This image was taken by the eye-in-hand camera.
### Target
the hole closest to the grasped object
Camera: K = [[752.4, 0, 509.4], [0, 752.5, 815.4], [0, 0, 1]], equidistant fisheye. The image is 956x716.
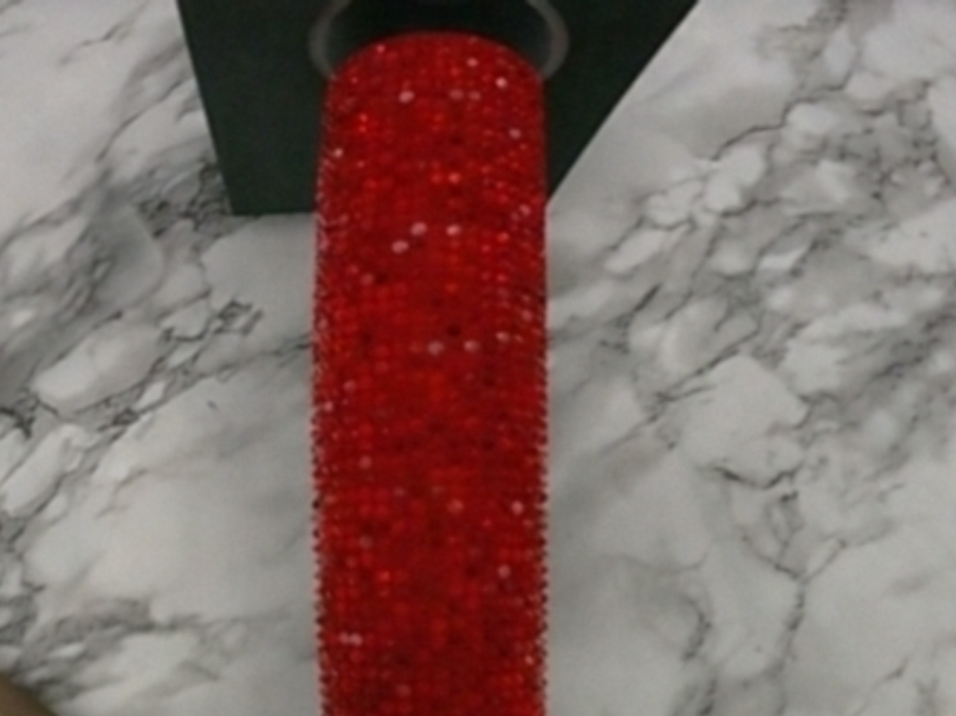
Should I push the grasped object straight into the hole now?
No. Move the grasped object 2.0 mm towards the camera. Then guide it straight in.
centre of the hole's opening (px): [437, 46]
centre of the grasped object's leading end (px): [434, 84]
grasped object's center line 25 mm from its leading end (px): [431, 188]
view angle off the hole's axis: 51°
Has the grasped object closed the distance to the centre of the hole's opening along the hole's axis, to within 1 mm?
no
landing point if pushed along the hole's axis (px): [436, 52]
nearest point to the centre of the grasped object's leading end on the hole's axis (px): [436, 79]
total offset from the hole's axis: 2.1 mm
